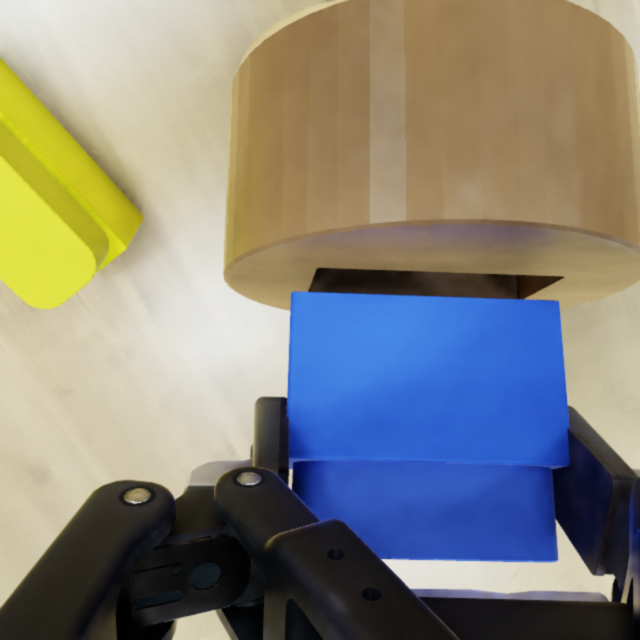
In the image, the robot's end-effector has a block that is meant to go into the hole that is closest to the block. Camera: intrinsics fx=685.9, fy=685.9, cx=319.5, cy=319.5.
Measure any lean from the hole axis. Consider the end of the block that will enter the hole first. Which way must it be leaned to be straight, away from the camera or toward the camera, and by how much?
Toward the camera, 6.5°
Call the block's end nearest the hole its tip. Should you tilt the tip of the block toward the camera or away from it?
toward
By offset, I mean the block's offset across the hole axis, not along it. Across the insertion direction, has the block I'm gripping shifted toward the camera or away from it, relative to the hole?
It has shifted toward the camera.
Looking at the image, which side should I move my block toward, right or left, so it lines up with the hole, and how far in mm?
Right, 3 mm
